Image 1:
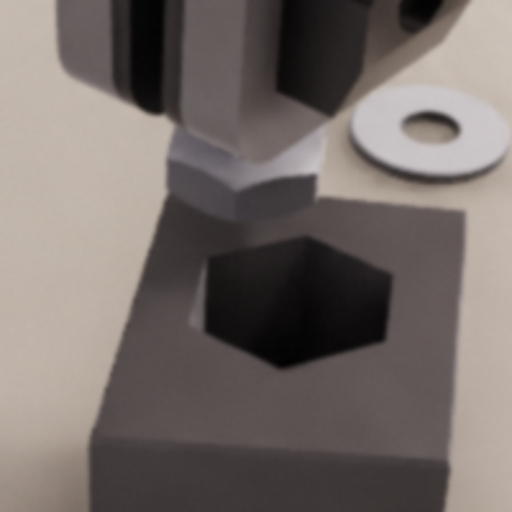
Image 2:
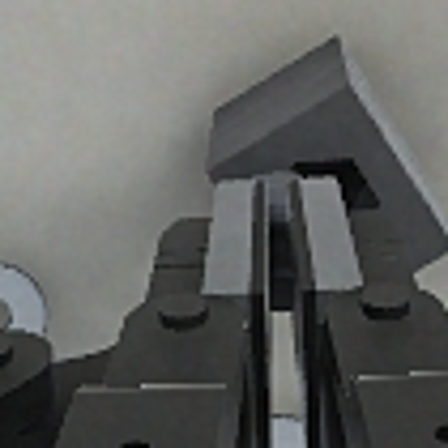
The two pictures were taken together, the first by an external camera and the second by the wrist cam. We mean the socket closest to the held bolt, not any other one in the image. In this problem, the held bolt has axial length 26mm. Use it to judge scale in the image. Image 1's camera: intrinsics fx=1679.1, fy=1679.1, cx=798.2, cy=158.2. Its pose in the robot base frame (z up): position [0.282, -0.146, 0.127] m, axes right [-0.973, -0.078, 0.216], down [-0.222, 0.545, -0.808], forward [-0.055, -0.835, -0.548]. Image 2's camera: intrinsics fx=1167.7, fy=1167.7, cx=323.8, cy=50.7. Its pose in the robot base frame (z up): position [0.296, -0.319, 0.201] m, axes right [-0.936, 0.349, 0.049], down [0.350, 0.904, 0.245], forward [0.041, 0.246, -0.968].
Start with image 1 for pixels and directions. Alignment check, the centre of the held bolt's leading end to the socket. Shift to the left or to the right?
right
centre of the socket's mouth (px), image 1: [294, 298]
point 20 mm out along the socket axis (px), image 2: [331, 260]
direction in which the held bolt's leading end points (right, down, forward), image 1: [-0.22, 0.80, 0.57]
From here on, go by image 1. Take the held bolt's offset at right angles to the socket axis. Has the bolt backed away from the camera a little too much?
Yes
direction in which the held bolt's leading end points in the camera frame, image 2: [-0.06, -0.26, 0.96]
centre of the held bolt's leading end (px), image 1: [247, 176]
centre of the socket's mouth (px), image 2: [324, 206]
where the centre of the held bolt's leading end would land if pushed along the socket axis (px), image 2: [276, 191]
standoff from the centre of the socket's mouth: 8 mm
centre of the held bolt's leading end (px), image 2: [277, 210]
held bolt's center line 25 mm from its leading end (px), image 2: [281, 287]
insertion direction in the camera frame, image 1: [-0.22, 0.81, 0.55]
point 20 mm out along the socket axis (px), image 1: [308, 99]
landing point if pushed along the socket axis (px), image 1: [244, 247]
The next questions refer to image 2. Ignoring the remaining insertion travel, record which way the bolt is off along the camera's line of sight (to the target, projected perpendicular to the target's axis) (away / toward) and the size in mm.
Toward, 3 mm
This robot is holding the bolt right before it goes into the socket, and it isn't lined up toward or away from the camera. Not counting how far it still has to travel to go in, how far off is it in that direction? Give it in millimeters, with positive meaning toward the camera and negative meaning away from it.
+3 mm
